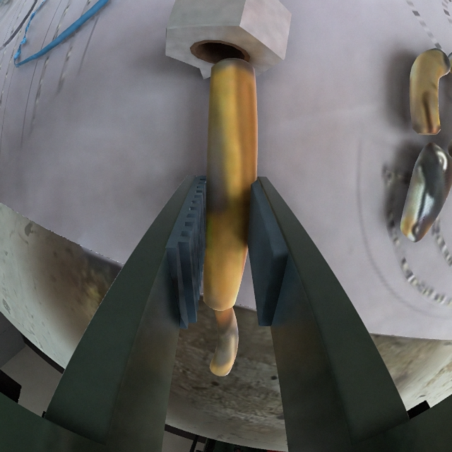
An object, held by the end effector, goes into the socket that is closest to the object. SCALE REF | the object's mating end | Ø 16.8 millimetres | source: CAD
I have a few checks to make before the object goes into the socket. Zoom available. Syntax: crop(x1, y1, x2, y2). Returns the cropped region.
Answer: crop(60, 0, 330, 270)
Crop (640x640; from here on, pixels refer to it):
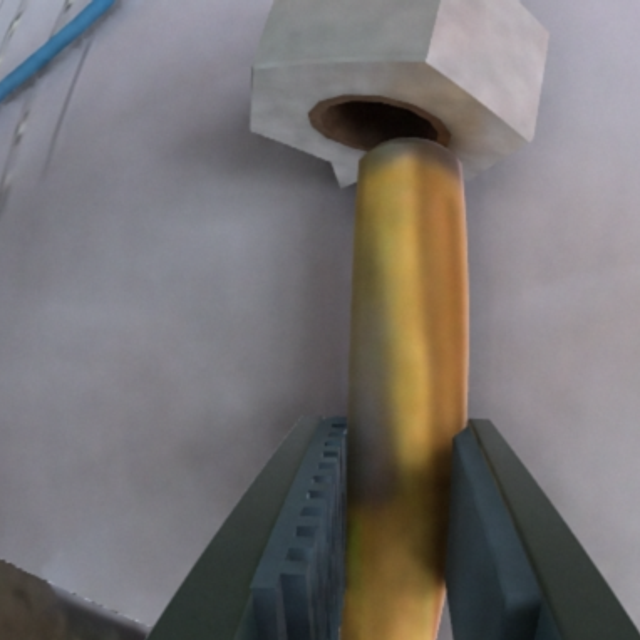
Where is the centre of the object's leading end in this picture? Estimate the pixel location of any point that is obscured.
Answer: (412, 150)
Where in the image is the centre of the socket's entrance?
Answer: (379, 128)
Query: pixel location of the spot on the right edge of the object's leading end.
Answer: (456, 155)
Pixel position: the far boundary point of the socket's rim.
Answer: (376, 149)
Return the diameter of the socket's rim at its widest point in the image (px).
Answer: 119 px
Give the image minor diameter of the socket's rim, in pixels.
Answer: 47 px
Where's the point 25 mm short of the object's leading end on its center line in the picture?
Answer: (404, 299)
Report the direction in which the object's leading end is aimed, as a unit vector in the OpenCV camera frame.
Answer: [0.05, -0.96, -0.28]
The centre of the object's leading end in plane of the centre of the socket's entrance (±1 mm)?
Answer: Yes
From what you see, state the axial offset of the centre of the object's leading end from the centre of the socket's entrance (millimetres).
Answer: 1 mm
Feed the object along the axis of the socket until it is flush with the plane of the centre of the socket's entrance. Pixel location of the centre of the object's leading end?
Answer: (413, 145)
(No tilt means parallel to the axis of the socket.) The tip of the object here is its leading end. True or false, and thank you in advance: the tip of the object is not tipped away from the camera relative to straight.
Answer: False
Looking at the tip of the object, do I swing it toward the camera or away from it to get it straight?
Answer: Toward
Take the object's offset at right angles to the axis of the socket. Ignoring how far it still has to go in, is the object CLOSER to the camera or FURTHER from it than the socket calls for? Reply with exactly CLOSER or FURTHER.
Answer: FURTHER
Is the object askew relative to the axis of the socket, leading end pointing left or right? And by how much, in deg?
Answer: Left, 7°
